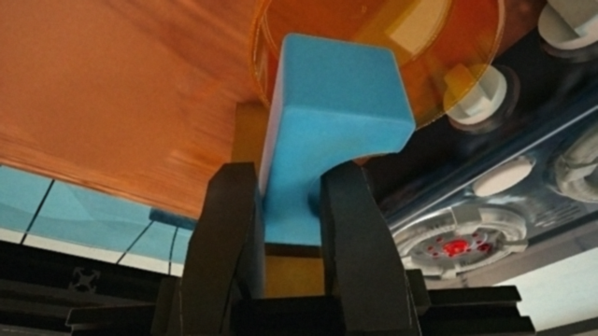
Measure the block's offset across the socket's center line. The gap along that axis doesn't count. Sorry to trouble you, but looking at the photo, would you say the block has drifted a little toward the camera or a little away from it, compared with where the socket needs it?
toward
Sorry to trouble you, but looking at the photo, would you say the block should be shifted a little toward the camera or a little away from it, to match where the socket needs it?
away
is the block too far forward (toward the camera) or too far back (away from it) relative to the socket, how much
too far forward, 4 mm
